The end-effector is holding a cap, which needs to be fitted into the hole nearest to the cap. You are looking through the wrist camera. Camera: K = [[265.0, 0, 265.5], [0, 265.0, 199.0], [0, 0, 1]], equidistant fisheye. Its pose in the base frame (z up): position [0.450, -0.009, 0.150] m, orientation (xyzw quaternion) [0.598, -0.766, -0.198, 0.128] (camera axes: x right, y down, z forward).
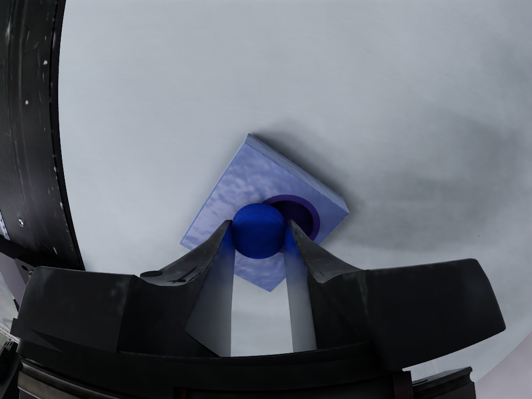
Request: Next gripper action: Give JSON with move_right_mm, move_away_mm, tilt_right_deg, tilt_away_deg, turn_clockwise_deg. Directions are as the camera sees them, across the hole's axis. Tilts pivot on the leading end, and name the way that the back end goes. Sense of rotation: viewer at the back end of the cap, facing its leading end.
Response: {"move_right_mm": 15.6, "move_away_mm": 0.4, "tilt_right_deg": -3, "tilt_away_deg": 0, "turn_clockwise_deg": 0}
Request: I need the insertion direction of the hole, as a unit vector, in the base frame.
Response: [0.00, 0.00, -1.00]
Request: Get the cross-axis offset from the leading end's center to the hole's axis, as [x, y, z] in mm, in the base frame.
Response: [-4.6, -14.9, 0.0]
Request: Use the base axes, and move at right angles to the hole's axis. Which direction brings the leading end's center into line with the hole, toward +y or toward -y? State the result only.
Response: -y
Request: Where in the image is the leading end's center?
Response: [258, 226]
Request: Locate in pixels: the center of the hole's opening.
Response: [285, 225]
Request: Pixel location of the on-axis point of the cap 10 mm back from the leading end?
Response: [258, 236]
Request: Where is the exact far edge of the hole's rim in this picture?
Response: [283, 248]
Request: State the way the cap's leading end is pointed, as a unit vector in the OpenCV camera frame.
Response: [-0.01, -0.45, 0.89]
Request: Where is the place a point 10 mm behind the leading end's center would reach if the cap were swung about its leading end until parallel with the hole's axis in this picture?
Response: [257, 236]
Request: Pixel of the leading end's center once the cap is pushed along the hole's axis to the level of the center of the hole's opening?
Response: [258, 224]
